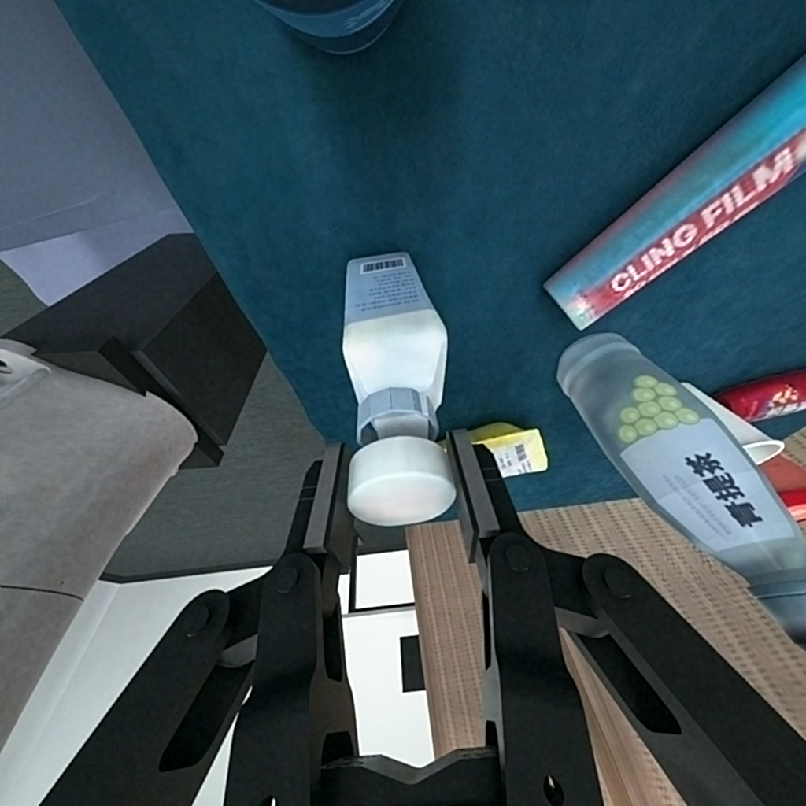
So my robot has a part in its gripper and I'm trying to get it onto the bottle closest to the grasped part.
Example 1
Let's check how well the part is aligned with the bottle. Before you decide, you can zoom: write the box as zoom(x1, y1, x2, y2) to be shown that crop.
zoom(310, 380, 480, 550)
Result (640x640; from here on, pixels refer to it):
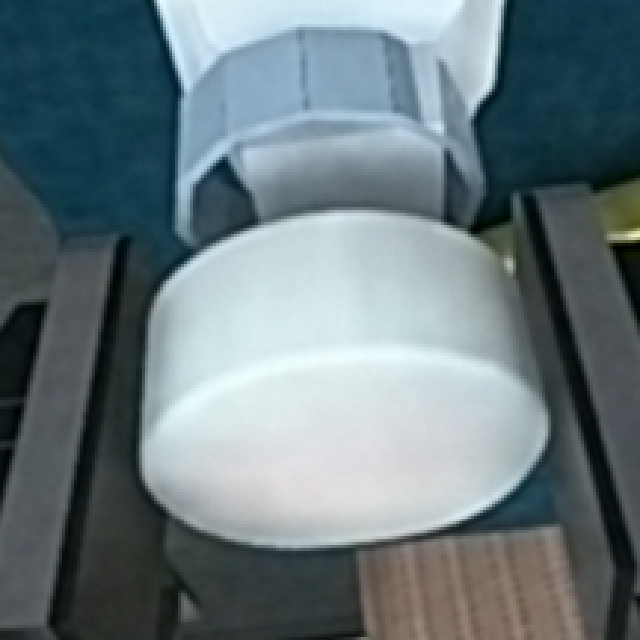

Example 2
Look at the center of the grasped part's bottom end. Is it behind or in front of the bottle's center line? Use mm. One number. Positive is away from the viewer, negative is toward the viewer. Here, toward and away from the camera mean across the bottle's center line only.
2

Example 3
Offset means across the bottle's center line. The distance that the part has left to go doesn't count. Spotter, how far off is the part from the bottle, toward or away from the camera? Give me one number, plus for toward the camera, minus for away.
-2 mm

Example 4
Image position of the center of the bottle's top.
[331, 209]

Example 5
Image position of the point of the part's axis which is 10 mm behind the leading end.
[343, 424]

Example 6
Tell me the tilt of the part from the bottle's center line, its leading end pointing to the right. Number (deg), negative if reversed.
0.5

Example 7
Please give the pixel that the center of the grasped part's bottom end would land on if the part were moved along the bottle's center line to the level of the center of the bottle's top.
[328, 221]

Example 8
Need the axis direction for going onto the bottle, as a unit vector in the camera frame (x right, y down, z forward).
[-0.08, -0.74, 0.67]

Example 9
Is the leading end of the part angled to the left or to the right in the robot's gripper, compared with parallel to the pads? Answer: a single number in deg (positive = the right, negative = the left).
-0.8
